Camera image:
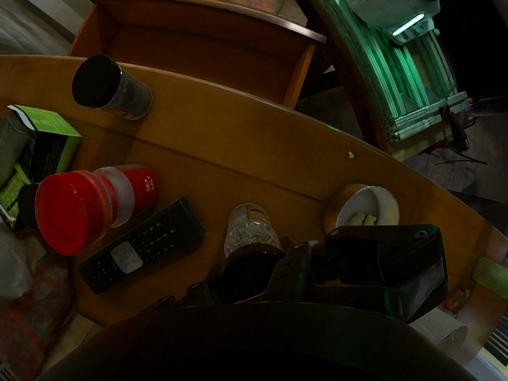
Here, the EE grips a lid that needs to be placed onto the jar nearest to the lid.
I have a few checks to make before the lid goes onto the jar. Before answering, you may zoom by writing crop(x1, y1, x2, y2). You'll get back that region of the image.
crop(210, 200, 330, 320)
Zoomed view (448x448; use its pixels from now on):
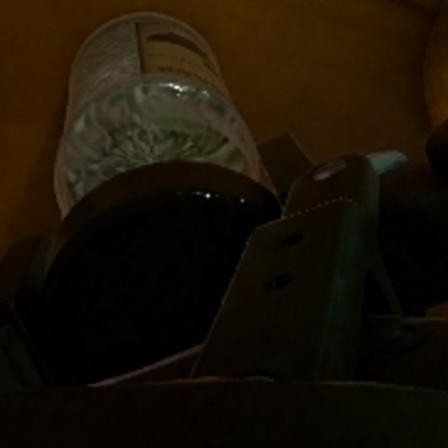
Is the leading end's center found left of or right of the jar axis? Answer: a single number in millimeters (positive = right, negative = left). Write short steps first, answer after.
Leading end at [177, 279], jar at [158, 182]
Gap along the axis ≈ 38.2 mm
Pushed straight on, it lands at [163, 189]
Its miss has a component of 4.2 px right
Scale that way ≈ 4.71 px/mm
Offset = 4.2 / 4.71 = 0.9 mm
Answer: 0.9
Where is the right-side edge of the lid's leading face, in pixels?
[306, 259]
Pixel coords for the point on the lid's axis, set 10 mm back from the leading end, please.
[181, 310]
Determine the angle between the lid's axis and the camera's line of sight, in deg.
30
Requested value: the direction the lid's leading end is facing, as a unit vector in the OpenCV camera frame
[-0.05, -0.14, 0.99]
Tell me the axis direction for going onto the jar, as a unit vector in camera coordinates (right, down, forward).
[-0.06, -0.15, 0.99]
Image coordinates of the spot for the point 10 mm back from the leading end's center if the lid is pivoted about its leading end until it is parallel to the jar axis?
[182, 310]
